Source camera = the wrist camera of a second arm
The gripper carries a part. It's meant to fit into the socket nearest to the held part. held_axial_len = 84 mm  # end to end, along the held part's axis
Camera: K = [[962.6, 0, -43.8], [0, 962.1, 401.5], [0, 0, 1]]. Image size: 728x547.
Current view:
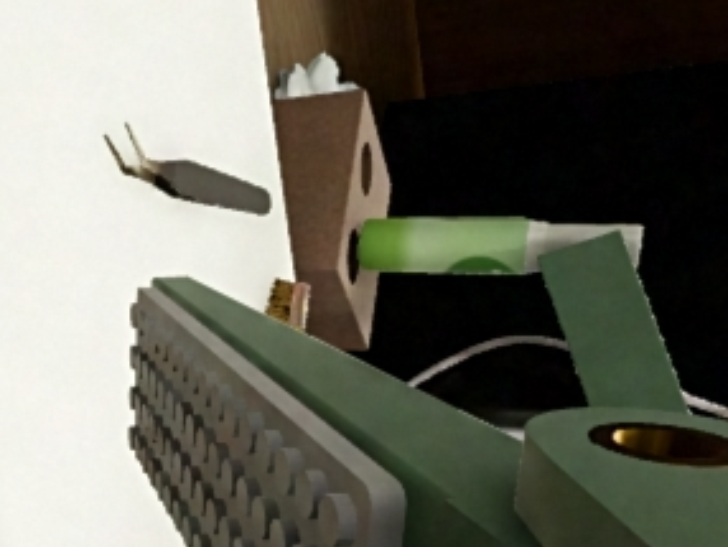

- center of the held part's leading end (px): (363, 244)
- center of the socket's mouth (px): (353, 256)
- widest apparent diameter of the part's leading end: 52 px
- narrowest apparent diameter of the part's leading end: 11 px
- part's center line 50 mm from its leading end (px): (518, 247)
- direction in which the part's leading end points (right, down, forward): [-0.82, -0.11, 0.55]
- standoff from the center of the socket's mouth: 3 mm
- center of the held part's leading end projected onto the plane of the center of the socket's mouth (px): (353, 244)
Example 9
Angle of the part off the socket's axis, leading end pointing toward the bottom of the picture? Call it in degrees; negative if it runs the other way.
-4
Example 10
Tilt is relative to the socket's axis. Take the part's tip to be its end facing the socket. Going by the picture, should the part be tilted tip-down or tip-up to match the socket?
tip-down
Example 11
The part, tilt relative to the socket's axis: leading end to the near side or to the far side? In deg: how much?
far side, 1°
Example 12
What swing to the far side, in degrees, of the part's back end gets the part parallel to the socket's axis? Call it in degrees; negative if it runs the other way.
1
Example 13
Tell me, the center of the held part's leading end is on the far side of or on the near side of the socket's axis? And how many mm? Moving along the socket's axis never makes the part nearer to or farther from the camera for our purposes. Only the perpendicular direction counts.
Hard to tell from this view: somewhere between 12 mm to the near side and 6 mm to the far side. I'd look again from closer, or from another side.
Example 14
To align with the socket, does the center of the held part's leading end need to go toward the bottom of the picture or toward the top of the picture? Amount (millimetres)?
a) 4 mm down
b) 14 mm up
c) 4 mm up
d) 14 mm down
a
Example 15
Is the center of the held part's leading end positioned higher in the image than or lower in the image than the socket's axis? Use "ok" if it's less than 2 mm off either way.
higher
